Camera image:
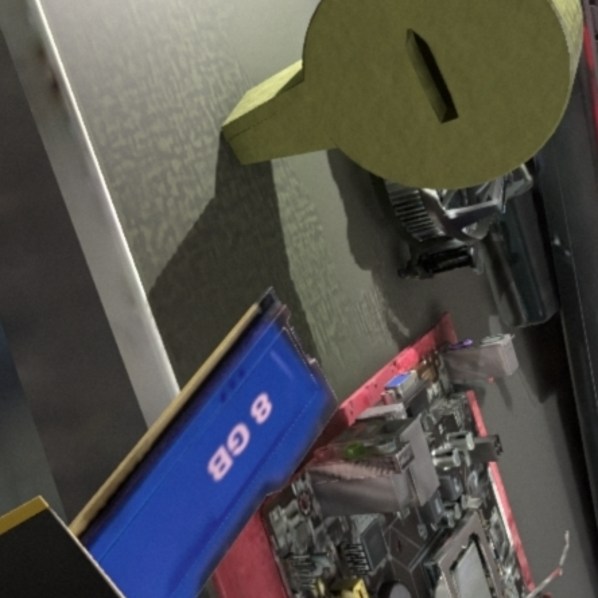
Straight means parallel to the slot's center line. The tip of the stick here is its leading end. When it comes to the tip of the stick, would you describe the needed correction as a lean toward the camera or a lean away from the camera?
Away
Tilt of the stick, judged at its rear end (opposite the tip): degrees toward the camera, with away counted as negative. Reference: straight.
-7°
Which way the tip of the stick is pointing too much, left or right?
It points too much to the right.
